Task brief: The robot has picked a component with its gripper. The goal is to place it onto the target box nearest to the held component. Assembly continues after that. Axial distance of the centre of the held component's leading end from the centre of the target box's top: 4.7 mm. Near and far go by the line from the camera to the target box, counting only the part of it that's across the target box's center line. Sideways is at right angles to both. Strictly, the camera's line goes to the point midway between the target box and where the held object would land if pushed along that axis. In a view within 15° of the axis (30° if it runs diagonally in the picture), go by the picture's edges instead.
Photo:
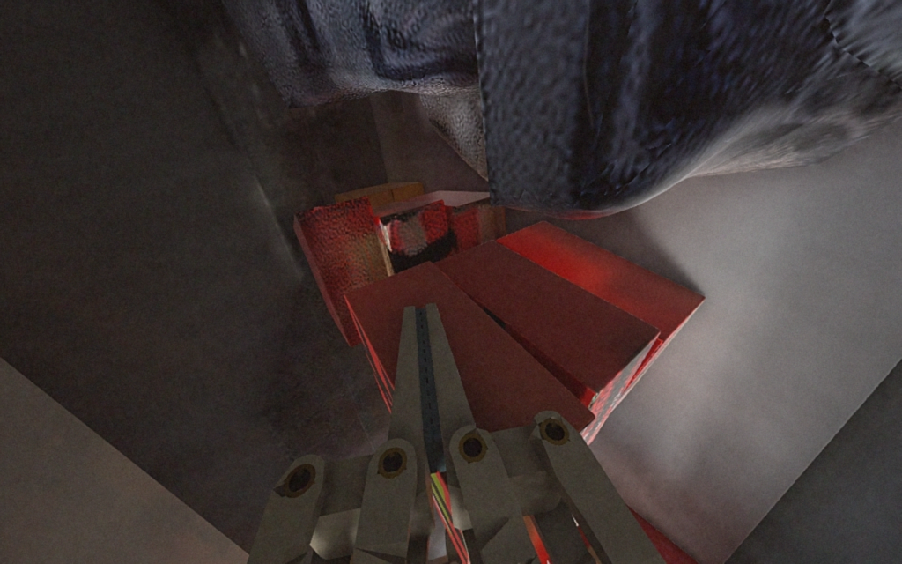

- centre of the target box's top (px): [486, 376]
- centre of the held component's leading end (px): [484, 379]
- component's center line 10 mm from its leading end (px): [471, 387]
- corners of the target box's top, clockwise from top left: [431, 262], [598, 394], [544, 496], [439, 369]
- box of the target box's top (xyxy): [431, 262, 598, 496]
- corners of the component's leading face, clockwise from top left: [429, 259], [597, 415], [540, 501], [440, 365]
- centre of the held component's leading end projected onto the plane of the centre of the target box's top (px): [489, 375]
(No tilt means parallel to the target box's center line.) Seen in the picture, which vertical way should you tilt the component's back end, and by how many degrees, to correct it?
Down, 2°
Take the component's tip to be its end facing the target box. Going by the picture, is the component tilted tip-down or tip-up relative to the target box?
tip-down
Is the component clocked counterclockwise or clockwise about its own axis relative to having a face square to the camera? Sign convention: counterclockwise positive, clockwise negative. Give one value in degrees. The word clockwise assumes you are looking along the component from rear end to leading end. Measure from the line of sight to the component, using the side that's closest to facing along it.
24
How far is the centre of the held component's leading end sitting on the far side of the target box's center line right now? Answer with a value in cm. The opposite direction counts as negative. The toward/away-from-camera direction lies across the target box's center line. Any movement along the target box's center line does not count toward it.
-0.59
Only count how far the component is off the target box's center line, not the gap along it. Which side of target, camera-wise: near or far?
Near.
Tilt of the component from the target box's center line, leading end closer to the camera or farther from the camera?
closer
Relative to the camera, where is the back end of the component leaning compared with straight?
Away from the camera
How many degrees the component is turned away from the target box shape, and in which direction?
2° clockwise
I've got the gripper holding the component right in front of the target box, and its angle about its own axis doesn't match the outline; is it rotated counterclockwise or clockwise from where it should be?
It's rotated 2° clockwise from where it should be.
